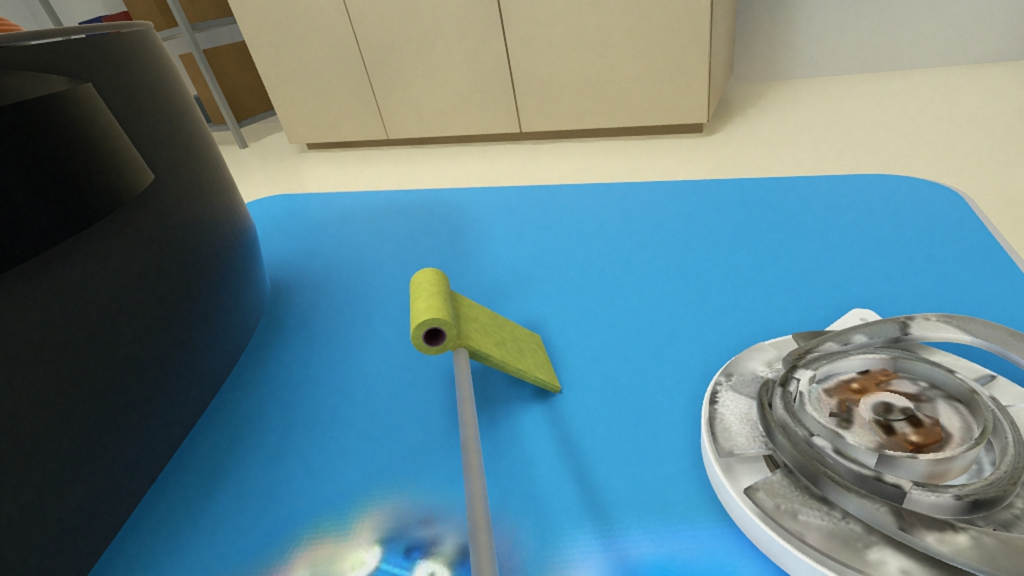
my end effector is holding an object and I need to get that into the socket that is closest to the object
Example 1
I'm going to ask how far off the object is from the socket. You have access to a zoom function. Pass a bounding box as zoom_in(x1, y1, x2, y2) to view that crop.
zoom_in(390, 310, 500, 420)
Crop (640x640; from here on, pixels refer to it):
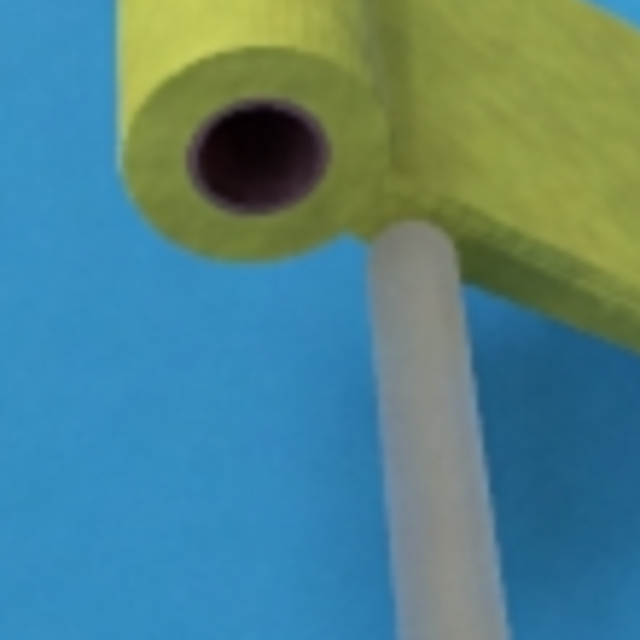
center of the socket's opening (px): x=258, y=157
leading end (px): x=410, y=256
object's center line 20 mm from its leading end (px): x=431, y=433
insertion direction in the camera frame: [-0.19, -0.50, 0.85]
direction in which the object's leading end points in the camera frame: [-0.16, -0.42, 0.89]
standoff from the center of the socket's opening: 1.4 mm
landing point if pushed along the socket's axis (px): x=408, y=243

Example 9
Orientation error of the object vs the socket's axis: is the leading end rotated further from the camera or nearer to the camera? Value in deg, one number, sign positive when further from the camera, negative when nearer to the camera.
6

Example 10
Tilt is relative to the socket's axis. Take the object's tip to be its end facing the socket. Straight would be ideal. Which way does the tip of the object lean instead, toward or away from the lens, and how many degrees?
Away from the lens, 6°

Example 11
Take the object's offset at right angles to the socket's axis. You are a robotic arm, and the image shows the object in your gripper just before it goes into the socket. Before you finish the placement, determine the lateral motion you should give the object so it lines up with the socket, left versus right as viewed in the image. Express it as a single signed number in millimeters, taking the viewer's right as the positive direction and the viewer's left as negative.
-9.1 mm

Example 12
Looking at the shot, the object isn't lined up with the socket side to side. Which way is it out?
Right

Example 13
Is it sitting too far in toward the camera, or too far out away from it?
Too far out away from it

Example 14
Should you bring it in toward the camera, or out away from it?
In toward the camera

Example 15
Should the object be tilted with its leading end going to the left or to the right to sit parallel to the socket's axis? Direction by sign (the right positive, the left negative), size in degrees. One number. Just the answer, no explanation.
-1

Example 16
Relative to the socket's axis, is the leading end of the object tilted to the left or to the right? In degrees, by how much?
right, 1°
